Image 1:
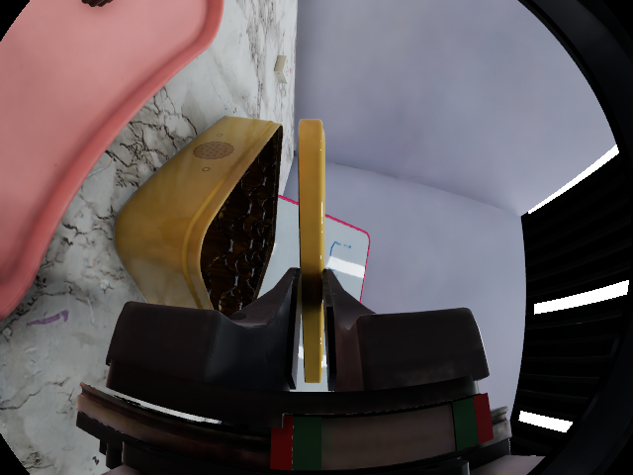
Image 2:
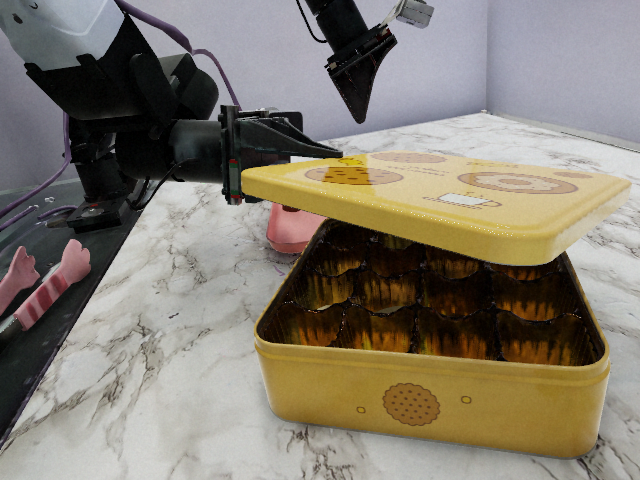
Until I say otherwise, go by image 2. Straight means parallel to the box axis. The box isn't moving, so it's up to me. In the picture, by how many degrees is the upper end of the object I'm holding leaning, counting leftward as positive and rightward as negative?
-8°
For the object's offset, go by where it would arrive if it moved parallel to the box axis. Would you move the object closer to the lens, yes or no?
Yes
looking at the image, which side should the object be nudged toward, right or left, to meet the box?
left
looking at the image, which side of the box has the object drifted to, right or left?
right
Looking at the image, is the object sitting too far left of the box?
No
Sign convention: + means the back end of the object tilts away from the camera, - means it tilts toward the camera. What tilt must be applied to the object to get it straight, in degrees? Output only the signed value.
-8
